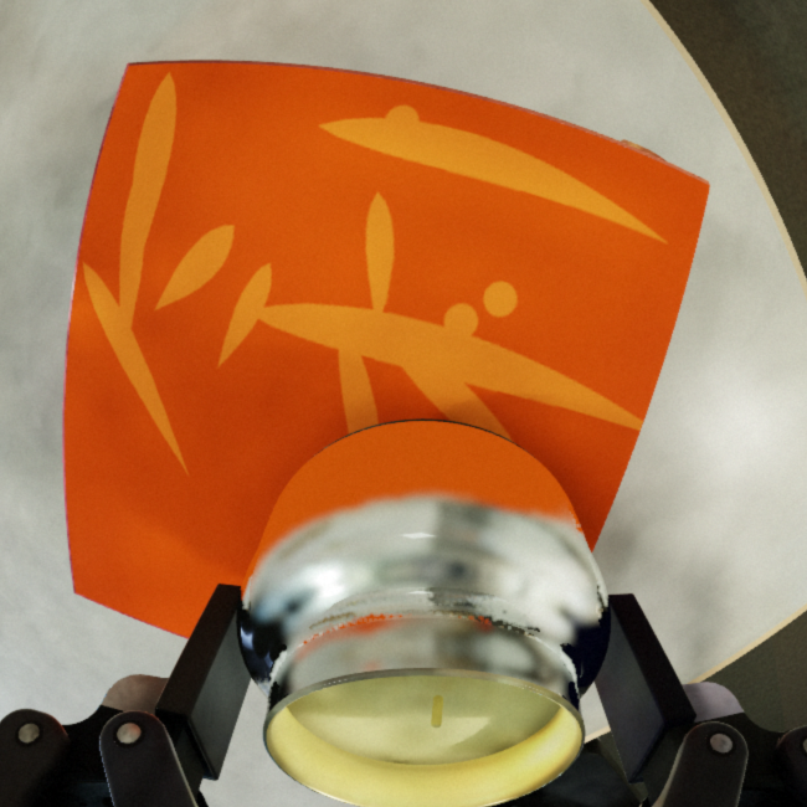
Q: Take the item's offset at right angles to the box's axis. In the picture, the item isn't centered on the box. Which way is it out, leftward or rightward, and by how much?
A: Leftward, 16.2 mm
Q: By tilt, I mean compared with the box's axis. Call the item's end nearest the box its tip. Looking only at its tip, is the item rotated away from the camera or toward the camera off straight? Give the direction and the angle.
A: Toward the camera, 10°
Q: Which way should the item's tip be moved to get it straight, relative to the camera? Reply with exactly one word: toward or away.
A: away
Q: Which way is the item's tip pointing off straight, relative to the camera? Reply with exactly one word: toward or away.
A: toward
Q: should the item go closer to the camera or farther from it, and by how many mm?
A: closer to the camera, 17.2 mm
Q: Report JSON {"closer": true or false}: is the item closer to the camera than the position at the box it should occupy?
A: {"closer": false}
